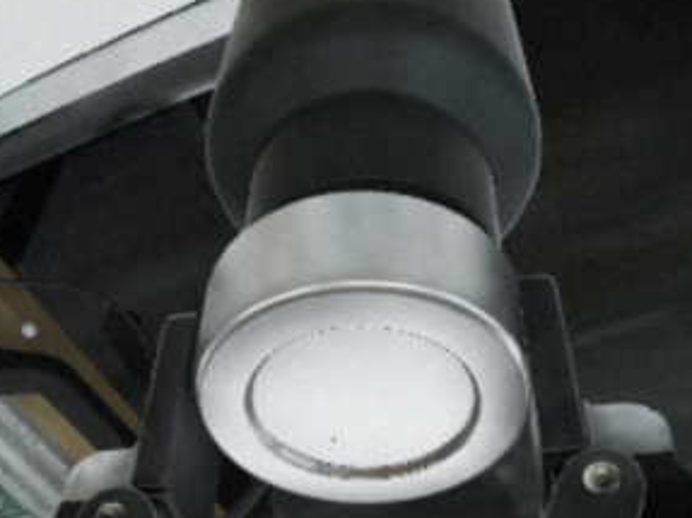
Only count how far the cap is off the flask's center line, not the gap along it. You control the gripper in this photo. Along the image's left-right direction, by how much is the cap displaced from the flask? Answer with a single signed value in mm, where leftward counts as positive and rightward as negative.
+1 mm
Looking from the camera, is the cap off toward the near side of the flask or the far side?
Far side
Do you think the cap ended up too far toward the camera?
No
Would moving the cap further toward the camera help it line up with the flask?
Yes
